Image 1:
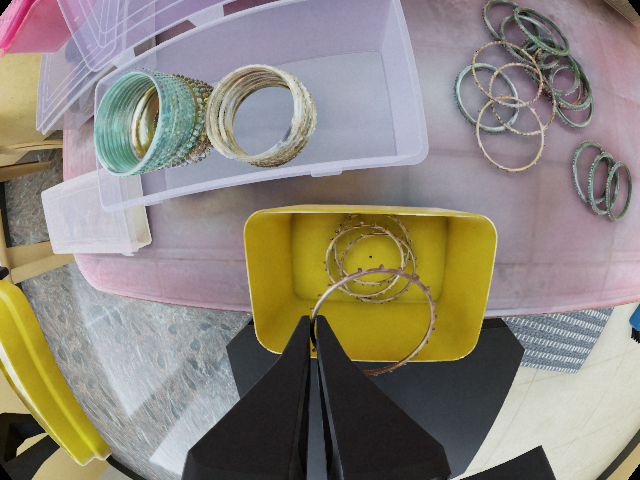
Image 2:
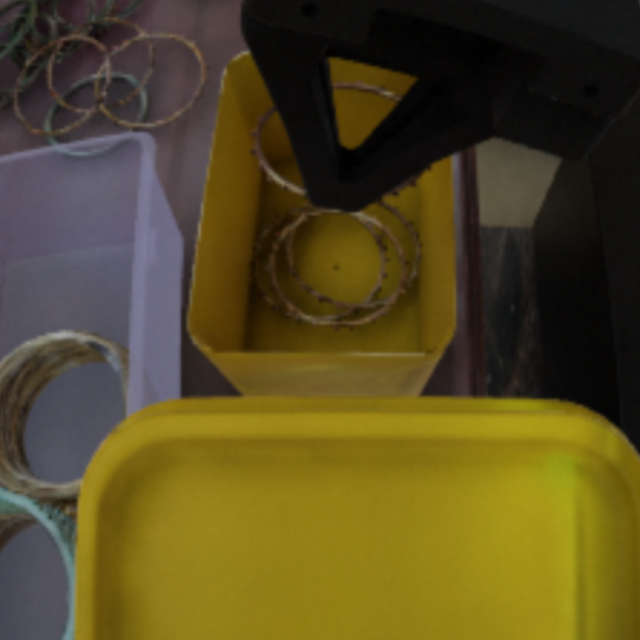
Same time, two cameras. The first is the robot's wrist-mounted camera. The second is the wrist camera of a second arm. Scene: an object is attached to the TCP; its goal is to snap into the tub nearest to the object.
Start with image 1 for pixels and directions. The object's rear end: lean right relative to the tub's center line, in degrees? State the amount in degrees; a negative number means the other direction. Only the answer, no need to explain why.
10.4
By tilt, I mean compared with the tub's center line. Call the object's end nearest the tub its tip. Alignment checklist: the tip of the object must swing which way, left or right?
right
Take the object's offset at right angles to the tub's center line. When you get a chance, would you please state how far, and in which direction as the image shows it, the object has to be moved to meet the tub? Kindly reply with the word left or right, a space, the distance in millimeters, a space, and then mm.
left 1.9 mm
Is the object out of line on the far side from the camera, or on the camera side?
On the far side from the camera, 5.8 mm.
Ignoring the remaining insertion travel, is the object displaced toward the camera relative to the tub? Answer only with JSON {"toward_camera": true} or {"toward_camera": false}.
{"toward_camera": false}
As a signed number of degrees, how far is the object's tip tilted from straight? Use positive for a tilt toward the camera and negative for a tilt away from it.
+3.1°
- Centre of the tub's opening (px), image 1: (369, 294)
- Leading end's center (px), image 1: (374, 326)
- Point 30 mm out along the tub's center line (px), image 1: (369, 326)
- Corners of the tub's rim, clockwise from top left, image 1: (244, 212), (497, 216), (470, 357), (259, 348)
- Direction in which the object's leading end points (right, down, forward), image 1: [-0.01, -0.27, 0.96]
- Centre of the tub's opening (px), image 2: (328, 181)
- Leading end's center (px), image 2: (344, 140)
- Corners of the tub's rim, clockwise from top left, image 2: (229, 52), (444, 54), (452, 358), (188, 352)
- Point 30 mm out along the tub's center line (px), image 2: (323, 127)
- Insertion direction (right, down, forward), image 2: [0.01, 0.14, 0.99]
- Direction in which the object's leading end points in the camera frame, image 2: [-0.03, 0.32, 0.95]
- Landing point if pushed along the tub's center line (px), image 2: (345, 176)
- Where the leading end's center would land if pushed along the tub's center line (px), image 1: (373, 304)
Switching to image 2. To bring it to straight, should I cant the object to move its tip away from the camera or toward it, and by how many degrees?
Tip away from the camera, 10.3°
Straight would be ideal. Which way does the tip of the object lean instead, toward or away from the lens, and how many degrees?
Toward the lens, 10.3°
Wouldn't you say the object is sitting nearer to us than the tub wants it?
No
